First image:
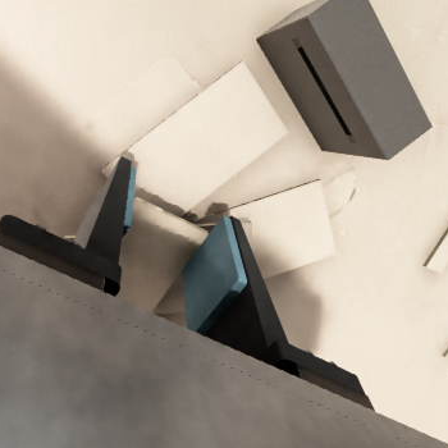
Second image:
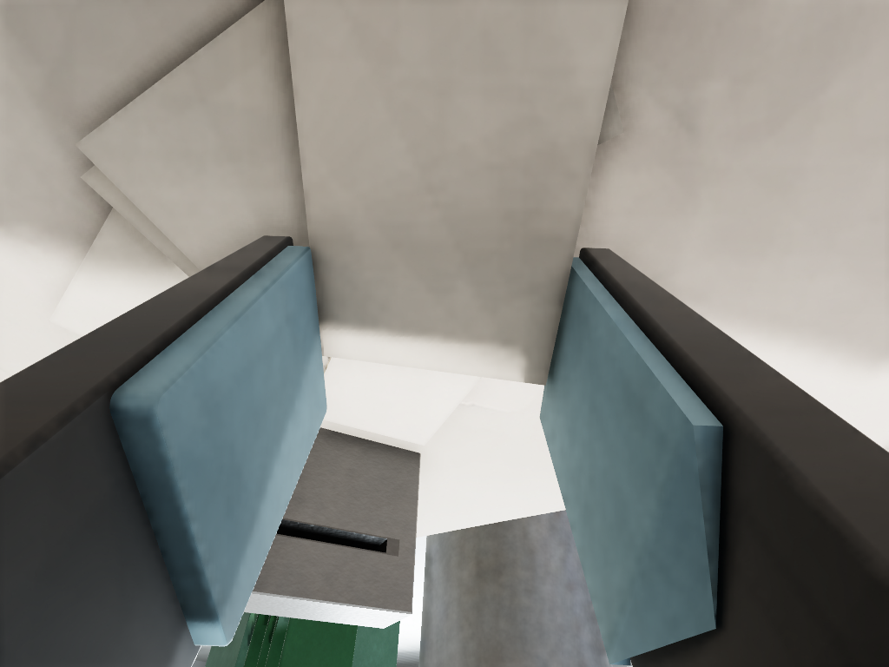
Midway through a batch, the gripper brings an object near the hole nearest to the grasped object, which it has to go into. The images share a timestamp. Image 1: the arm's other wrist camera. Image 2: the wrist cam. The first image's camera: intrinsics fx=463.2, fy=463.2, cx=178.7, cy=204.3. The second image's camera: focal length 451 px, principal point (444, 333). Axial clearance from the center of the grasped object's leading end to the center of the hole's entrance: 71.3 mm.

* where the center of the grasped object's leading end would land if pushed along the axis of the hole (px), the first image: (323, 98)
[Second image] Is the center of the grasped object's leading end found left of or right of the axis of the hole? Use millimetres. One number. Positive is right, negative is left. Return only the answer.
-2.1
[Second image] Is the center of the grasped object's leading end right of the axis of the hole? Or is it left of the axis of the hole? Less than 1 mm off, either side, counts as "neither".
left
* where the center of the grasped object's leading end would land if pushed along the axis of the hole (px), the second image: (314, 518)
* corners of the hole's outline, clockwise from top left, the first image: (297, 48), (301, 46), (351, 135), (346, 134)
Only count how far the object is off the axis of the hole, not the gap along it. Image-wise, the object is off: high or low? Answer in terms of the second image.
High
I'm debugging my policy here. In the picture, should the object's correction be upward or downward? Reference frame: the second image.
Downward
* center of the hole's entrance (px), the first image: (325, 92)
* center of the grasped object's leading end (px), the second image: (431, 366)
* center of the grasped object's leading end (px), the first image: (168, 213)
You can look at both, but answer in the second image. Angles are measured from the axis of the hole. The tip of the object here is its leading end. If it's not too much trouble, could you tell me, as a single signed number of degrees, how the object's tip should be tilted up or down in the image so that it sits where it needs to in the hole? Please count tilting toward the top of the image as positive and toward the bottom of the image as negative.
+16°
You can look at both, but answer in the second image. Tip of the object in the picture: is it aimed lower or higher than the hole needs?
lower
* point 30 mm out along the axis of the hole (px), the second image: (357, 489)
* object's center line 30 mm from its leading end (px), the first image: (126, 274)
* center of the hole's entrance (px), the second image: (319, 533)
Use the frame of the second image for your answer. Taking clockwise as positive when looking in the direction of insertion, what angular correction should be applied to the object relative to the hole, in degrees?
-12°
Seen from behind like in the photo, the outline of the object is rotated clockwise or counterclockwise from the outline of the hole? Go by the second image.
clockwise
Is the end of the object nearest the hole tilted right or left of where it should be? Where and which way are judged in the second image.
right
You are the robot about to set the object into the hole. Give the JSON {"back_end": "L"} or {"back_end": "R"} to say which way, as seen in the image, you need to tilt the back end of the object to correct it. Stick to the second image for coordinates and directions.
{"back_end": "R"}
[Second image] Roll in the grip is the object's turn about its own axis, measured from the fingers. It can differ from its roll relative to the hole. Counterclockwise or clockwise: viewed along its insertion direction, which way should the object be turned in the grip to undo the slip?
It should be turned counterclockwise in the grip.
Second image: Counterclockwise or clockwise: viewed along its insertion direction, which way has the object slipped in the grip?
It has slipped clockwise in the grip.
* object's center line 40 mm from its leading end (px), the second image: (446, 79)
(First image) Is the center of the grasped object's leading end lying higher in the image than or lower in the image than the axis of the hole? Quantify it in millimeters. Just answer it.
lower, 1.2 mm
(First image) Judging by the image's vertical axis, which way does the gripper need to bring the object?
Up
